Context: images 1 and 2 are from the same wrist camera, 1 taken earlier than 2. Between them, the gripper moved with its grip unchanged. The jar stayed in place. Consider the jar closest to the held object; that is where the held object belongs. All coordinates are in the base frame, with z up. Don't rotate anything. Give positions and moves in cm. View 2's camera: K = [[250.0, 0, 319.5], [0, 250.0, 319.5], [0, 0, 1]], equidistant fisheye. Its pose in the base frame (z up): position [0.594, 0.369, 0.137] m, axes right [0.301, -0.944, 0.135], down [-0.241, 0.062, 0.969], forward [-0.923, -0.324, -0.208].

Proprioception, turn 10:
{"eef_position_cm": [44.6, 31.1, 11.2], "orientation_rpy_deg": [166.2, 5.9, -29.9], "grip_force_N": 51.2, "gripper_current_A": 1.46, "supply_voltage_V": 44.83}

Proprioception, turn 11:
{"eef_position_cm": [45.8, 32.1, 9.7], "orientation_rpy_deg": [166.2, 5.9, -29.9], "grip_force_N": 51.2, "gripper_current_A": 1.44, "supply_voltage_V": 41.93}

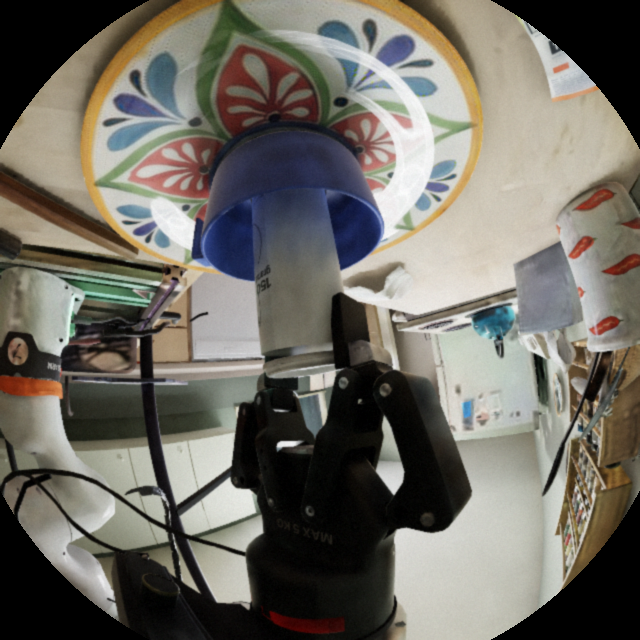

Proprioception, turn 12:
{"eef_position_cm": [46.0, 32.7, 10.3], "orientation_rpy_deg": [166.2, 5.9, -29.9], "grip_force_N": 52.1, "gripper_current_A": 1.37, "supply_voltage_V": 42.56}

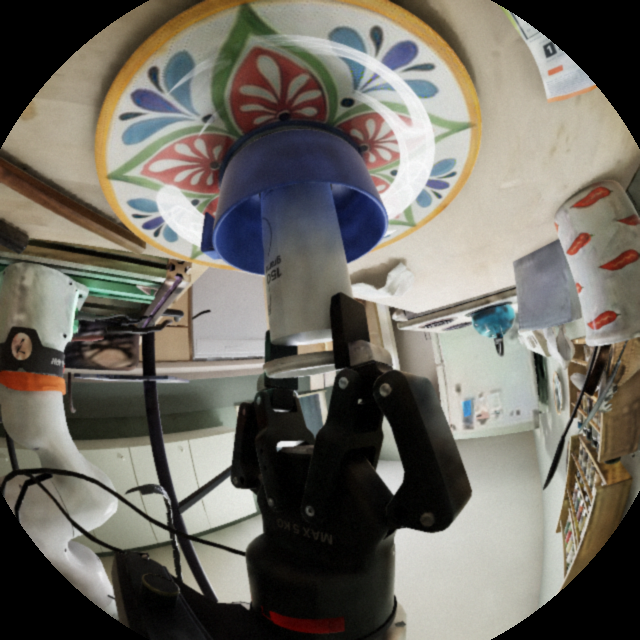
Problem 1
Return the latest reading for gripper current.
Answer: 1.37 A

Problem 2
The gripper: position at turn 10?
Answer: [44.6, 31.1, 11.2]

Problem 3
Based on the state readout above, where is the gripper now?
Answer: [46.0, 32.7, 10.3]
